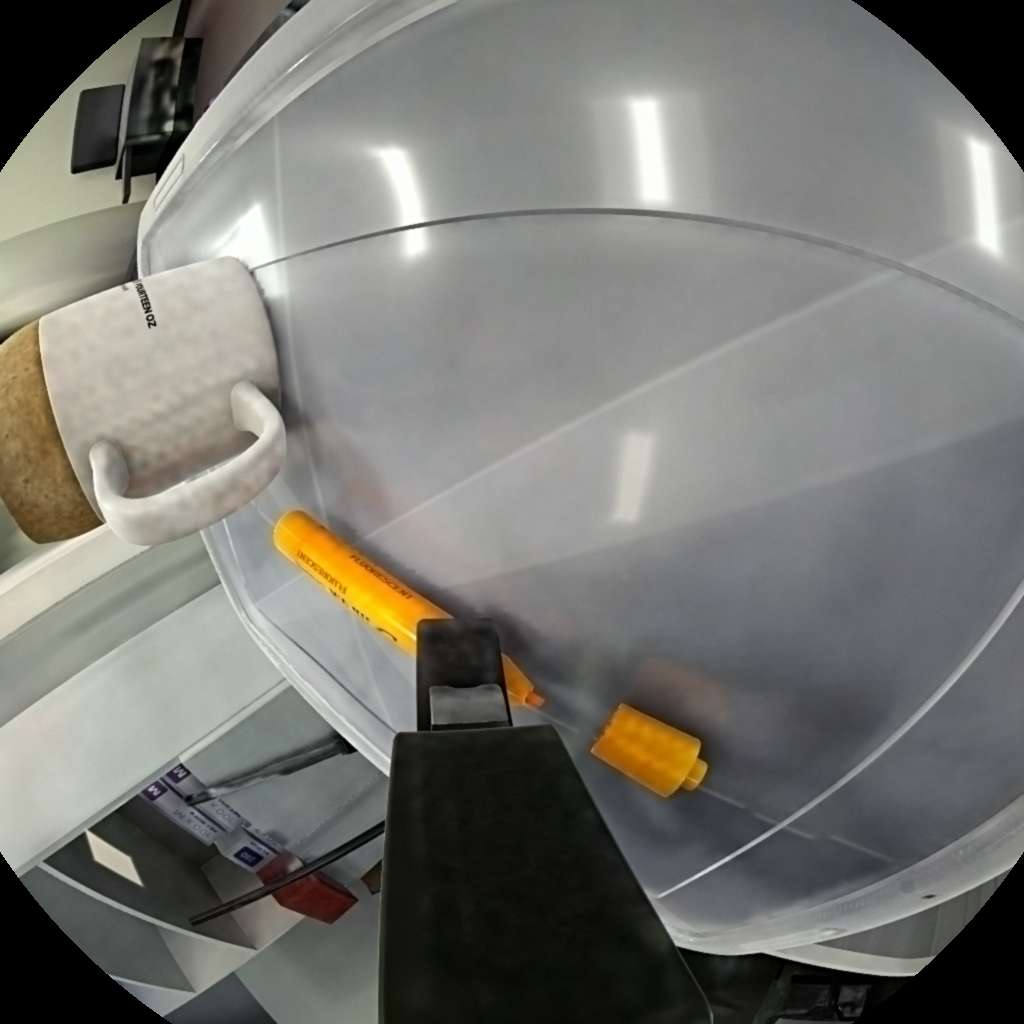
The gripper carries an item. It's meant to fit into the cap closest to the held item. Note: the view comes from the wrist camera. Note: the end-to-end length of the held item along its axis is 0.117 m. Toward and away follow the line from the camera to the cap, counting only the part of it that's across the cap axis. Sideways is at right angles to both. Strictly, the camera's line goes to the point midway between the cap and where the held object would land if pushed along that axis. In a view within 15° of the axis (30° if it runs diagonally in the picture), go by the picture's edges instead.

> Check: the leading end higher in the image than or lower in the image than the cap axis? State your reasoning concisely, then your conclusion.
Leading end at (542,704), cap at (606,727)
Gap along the axis ≈ 18.4 mm
Pushed straight in, it lands at (599,738)
Its miss has a component of 13.3 px down in the image
Scale that way ≈ 3.64 px/mm
Offset = 13.3 / 3.64 = 3.7 mm
Answer: Lower
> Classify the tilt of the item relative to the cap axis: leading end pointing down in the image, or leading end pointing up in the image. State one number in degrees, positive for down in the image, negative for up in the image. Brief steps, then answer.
Leading end at (542,704)
50 mm back along its center line: (406,617)
If it were straight, that would be at (409,613)
The difference has a component of 5.0 px down in the image
At about 3.12 px/mm, that's 5.0 / 3.12 = 1.6 mm
Its back end leans asin(1.6 / 50) = 2° that way, so its leading end points up in the image
Answer: -2
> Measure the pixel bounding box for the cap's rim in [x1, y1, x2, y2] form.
[592, 706, 619, 748]
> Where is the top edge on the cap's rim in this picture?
(619,706)
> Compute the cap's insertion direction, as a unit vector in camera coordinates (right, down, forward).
[0.82, 0.43, -0.39]
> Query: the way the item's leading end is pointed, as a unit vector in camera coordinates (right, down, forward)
[0.83, 0.40, -0.39]
